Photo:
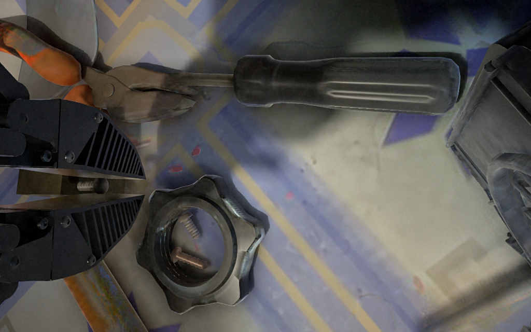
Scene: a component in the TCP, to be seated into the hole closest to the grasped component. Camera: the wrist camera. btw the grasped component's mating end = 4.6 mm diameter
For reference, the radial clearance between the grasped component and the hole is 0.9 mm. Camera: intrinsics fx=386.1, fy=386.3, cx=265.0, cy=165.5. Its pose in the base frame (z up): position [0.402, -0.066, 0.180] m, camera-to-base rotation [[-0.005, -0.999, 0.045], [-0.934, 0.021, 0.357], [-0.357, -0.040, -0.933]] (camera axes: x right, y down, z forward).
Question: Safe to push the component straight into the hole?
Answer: No. Move the component 4.2 mm up in the image. Then guide it straight in.

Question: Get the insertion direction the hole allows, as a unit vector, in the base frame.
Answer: [0.00, 1.00, 0.00]

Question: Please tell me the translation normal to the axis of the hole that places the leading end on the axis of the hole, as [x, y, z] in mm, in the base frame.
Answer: [4.2, 0.0, 0.2]

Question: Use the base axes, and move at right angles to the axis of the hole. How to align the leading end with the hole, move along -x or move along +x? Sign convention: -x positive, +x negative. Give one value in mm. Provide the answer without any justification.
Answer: -4.2
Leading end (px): (77, 186)
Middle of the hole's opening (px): (73, 177)
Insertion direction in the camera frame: [-0.93, 0.02, 0.36]
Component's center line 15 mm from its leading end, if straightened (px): (102, 186)
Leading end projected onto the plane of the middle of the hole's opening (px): (74, 186)
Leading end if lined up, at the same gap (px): (77, 177)
